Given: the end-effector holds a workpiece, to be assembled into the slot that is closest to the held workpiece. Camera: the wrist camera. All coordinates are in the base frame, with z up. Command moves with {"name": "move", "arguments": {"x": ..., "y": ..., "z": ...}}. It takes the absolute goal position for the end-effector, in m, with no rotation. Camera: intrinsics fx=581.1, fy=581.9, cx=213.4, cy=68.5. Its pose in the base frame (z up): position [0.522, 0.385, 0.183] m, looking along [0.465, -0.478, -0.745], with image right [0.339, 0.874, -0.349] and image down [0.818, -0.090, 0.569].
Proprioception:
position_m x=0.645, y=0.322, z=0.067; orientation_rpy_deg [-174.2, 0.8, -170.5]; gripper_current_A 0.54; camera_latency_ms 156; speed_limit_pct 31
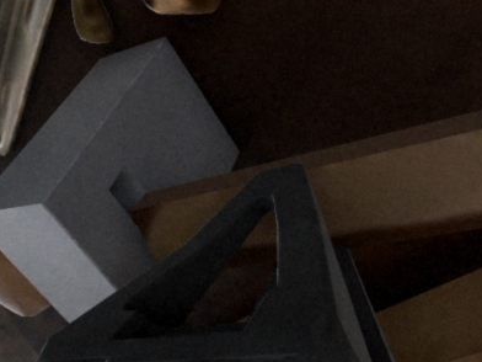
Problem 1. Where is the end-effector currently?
x=0.645, y=0.322, z=0.067

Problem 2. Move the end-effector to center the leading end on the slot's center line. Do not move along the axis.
{"name": "move", "arguments": {"x": 0.637, "y": 0.321, "z": 0.060}}

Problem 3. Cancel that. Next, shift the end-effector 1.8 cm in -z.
{"name": "move", "arguments": {"x": 0.645, "y": 0.322, "z": 0.049}}

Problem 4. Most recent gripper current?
0.54 A
